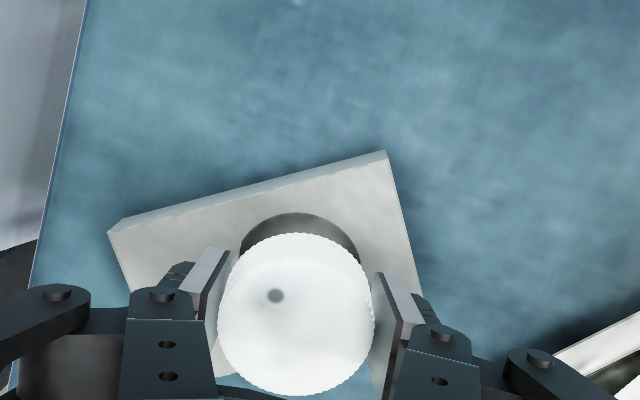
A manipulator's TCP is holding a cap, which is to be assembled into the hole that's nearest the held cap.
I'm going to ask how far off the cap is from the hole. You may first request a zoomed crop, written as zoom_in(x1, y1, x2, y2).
zoom_in(140, 90, 440, 390)
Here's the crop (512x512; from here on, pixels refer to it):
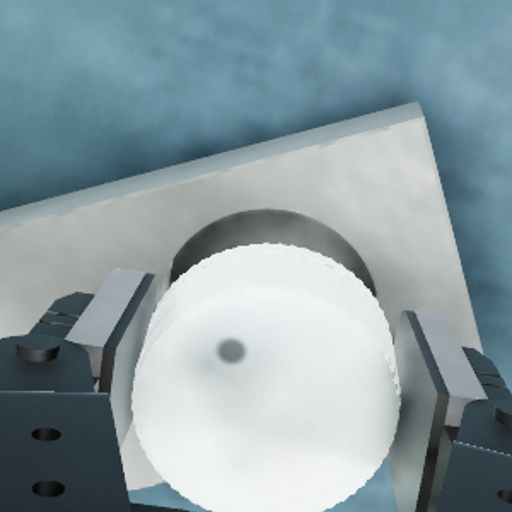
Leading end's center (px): (269, 355)
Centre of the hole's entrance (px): (268, 313)
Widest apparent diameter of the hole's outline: 219 px
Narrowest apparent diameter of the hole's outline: 200 px
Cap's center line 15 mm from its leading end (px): (266, 403)
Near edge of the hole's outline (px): (286, 210)
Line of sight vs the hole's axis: 24°
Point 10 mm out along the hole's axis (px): (264, 335)
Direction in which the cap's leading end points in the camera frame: [-0.01, -0.32, 0.95]
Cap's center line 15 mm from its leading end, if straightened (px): (262, 400)
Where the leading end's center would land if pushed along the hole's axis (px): (278, 300)
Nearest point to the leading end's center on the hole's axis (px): (258, 370)
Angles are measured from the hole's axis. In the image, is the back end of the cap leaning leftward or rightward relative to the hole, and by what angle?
Rightward, 3°
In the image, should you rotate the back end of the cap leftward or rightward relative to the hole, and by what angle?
Leftward, 3°
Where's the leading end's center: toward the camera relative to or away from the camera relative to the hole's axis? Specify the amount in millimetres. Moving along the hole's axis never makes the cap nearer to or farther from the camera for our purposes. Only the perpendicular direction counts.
Toward, 3.0 mm
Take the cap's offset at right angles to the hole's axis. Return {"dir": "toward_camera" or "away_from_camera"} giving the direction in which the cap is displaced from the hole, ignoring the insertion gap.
{"dir": "toward_camera"}
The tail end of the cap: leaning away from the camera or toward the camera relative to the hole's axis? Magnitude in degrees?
Away, 1°
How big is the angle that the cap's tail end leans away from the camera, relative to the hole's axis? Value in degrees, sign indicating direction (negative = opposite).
+1
